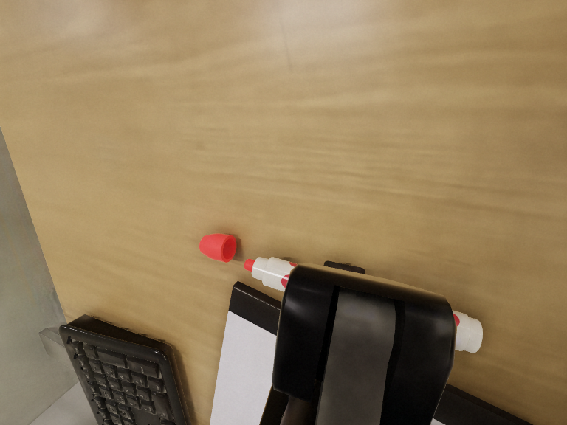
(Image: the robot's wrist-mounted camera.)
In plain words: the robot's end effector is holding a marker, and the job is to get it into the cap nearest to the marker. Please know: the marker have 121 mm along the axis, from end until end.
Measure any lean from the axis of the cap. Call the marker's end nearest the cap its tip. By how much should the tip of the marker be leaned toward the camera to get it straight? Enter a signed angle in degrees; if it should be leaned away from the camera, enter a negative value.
-5°

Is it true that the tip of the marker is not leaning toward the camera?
No

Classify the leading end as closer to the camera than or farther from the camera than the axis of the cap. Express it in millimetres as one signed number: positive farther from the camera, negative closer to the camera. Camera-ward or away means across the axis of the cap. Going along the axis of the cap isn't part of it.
-3.0

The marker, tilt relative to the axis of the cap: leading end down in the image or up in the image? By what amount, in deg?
Up, 5 deg

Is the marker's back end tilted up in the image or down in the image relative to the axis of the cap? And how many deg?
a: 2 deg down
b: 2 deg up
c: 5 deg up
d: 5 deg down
d

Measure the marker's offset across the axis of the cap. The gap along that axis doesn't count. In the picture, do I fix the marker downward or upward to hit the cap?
Fix it upward in the picture.

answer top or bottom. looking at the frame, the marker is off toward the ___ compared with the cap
bottom

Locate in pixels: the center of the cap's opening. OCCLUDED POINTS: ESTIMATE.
(229, 248)

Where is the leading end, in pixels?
(245, 263)

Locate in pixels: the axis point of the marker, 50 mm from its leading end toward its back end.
(326, 289)

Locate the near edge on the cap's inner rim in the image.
(223, 247)

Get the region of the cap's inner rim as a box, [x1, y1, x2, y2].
[222, 238, 234, 259]

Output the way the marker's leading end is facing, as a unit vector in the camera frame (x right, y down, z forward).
[-0.92, -0.22, 0.31]

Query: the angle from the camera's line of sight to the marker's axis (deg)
67 deg

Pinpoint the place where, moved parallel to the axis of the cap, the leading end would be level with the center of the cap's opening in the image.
(223, 258)

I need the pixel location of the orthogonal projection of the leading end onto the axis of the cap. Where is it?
(250, 253)
